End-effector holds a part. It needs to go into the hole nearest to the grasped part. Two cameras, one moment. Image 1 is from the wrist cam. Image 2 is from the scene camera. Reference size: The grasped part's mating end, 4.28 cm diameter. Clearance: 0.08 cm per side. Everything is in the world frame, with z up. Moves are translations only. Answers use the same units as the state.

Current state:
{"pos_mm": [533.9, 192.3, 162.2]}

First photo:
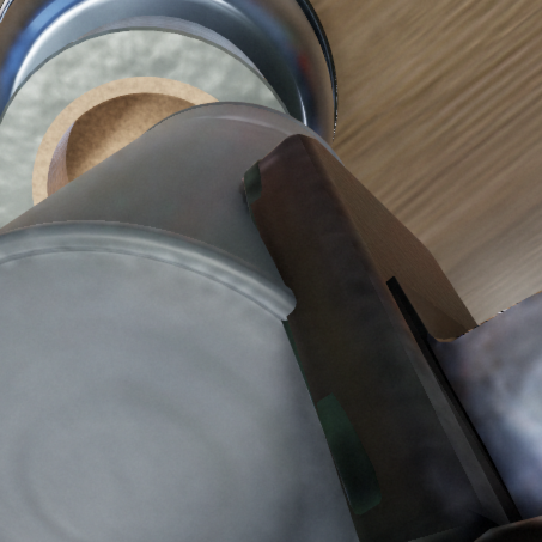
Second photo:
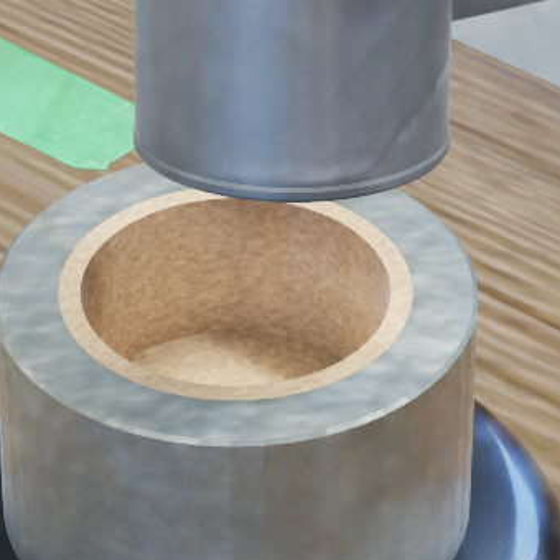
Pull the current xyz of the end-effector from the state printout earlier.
[533.9, 192.3, 162.2]
